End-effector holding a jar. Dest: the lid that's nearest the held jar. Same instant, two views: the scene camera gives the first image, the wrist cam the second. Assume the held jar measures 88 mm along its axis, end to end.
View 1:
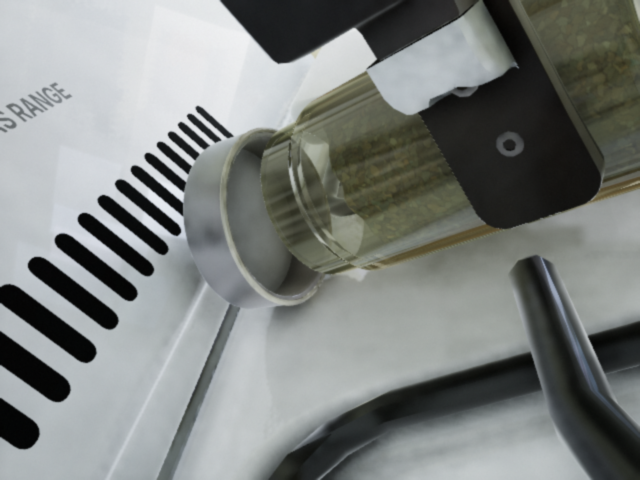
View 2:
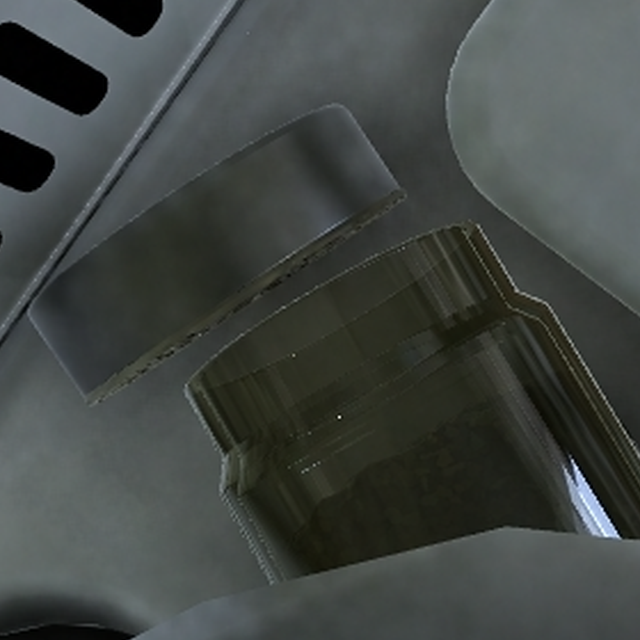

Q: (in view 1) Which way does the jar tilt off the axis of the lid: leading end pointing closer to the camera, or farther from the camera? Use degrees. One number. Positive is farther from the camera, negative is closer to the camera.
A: 6
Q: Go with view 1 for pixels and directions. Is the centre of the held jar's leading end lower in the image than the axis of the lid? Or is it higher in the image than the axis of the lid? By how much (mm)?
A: Higher, 2.1 mm
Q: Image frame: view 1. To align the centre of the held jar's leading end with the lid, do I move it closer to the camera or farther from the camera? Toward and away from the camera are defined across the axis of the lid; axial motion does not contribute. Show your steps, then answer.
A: View 1: leading end at (317, 199), lid at (282, 215)
View 2: leading end at (330, 307), lid at (247, 300)
Let g be the gap along the axis, d the offset away from view 1's camera, and s the offset downward in view 1
s ≈ -2.1 mm
In view 1 it looks 9.5 mm out along the axis: 0.82 g + 0.57 d = 9.5
In view 2 it looks 7.8 mm across the axis (right is positive): 0.98 d - 0.2 s = 7.8
Solving: g = 6.4 mm, d = 7.5 mm
Final answer: Closer
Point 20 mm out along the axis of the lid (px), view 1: (350, 200)
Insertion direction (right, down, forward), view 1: [-0.83, 0.16, 0.53]
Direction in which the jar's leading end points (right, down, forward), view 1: [-0.73, 0.28, 0.62]
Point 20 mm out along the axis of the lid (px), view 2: (340, 437)
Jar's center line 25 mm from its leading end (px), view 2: (436, 488)
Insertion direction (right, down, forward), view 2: [-0.56, -0.83, -0.05]
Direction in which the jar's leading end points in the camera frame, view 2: [-0.50, -0.86, 0.11]
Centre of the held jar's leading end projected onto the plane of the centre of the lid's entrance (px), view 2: (301, 264)
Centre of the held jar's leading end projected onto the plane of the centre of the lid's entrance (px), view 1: (297, 203)
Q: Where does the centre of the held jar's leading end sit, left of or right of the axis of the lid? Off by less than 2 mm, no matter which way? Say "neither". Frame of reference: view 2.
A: Right
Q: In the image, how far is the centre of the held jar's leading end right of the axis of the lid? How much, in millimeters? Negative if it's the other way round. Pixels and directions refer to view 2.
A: 7.8
